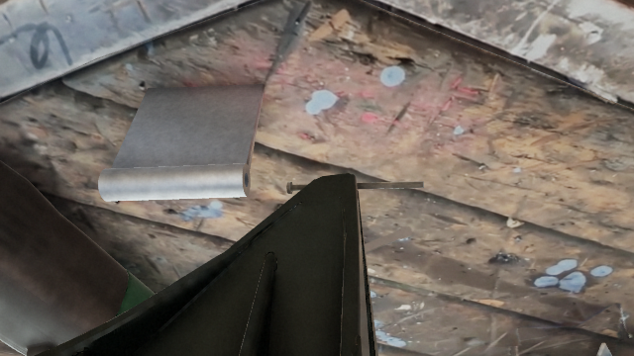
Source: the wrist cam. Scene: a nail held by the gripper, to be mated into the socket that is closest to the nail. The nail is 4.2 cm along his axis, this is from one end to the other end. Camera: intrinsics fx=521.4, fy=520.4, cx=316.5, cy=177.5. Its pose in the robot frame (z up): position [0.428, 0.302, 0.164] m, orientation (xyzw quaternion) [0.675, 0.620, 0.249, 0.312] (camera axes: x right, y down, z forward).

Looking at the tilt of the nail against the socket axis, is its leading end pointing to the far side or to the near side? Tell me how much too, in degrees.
Far side, 7°
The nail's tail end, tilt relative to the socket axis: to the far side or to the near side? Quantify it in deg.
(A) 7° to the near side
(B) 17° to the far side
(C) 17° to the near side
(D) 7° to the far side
A
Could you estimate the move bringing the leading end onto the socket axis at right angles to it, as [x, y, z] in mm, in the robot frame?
[0.1, 0.0, -4.2]
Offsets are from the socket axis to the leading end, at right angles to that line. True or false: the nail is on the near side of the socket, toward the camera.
True
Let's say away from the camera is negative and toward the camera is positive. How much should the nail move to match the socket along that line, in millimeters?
-3 mm
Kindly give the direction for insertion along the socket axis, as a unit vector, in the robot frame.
[0.00, -1.00, 0.00]
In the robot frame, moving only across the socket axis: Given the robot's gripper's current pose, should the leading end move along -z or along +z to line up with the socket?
-z
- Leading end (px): [288, 187]
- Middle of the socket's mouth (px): [246, 179]
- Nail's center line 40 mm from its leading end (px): [418, 184]
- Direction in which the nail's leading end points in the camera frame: [-0.97, 0.03, 0.23]
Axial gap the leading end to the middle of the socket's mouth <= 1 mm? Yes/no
No
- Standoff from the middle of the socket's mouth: 14 mm
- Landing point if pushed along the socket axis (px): [244, 189]
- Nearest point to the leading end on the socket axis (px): [289, 178]
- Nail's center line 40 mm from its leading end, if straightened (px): [417, 183]
